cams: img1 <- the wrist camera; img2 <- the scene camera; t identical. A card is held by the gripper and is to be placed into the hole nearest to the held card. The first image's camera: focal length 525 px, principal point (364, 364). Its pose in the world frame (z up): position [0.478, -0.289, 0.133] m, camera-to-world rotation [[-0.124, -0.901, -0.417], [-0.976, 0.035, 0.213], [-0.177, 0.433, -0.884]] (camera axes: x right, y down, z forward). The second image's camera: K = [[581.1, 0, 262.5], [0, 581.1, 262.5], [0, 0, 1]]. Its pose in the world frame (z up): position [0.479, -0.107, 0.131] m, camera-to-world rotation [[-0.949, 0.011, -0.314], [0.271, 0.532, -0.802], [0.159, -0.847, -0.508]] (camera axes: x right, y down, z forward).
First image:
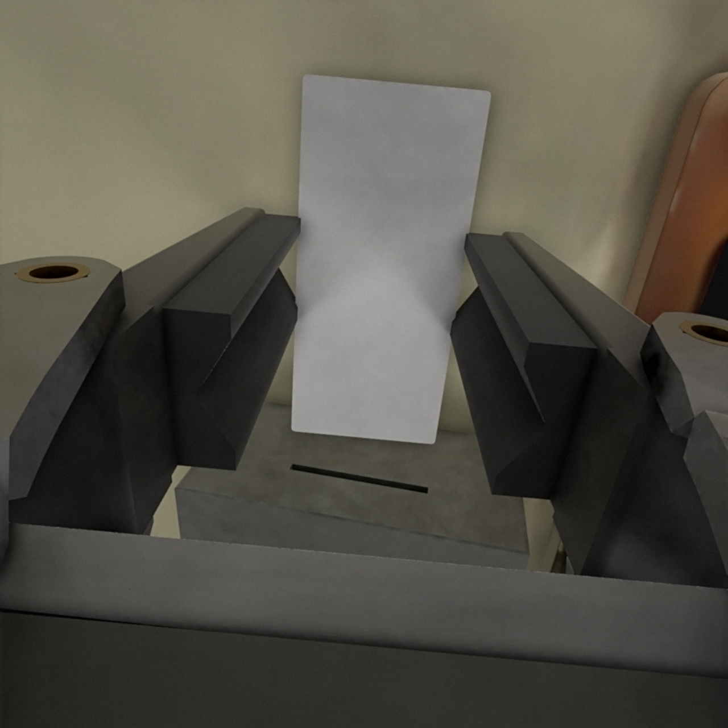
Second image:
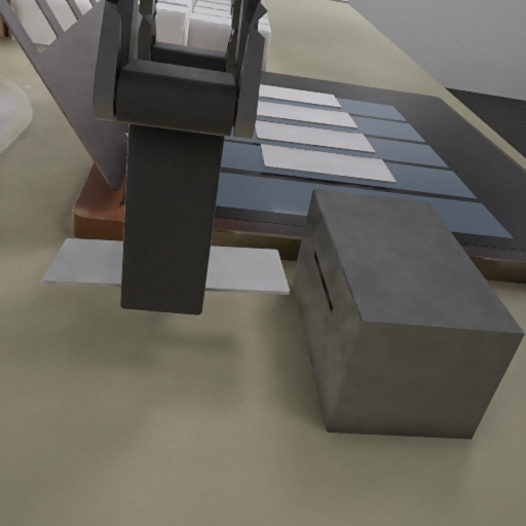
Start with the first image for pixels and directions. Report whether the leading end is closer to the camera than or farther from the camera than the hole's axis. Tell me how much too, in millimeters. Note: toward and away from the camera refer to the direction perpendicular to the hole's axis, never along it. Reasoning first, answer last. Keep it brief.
The first image: leading end at (363, 436), hole at (358, 478)
The second image: leading end at (283, 270), hole at (322, 279)
Let g be the gap along the axis, d the offset away from the first image's camera, and s the offset to the right in the first image
s ≈ 0.4 mm
In the first image it looks 9.8 mm out along the axis: 0.78 g + 0.63 d = 9.8
In the second image it looks -1.8 mm across the axis (down is positive): 0.91 d - 0.41 s = -1.8
Solving: g = 14.0 mm, d = -1.8 mm
Answer: closer, 1.8 mm
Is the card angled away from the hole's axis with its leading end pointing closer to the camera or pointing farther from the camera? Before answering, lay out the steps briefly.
Leading end at (363, 436)
50 mm back along its center line: (383, 221)
If it were straight, that would be at (379, 223)
The difference has a component of 2.7 px farther from the camera
At about 1.05 px/mm, that's 2.7 / 1.05 = 2.6 mm
Its tail end leans asin(2.6 / 50) = 3° that way, so its leading end points closer to the camera
Answer: closer
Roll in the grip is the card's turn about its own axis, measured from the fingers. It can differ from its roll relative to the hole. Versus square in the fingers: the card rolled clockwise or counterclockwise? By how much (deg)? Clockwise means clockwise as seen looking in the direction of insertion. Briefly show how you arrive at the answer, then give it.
Across its leading end, its midline runs from (291, 429) to (434, 443)
Square in the fingers, that would run from (291, 429) to (434, 442)
So it's rolled about 0°
Answer: 0°
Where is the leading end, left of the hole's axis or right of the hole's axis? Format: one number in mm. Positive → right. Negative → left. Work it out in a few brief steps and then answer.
Leading end at (363, 436), hole at (358, 478)
Gap along the axis ≈ 14.0 mm
Pushed straight in, it lands at (359, 482)
Its miss has a component of 1.6 px right
Scale that way ≈ 3.99 px/mm
Offset = 1.6 / 3.99 = 0.4 mm
Answer: 0.4
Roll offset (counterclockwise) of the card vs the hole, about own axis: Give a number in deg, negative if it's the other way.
8
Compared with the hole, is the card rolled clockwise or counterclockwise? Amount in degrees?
counterclockwise, 8°
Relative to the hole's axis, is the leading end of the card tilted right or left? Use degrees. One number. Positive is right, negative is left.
-1
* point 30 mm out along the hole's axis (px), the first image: (366, 373)
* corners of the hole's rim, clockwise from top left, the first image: (292, 463), (428, 487), (427, 493), (289, 469)
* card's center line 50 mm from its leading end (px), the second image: (132, 262)
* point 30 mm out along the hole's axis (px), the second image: (235, 271)
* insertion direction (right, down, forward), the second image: [0.98, 0.09, 0.16]
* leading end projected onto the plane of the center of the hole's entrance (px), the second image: (323, 274)
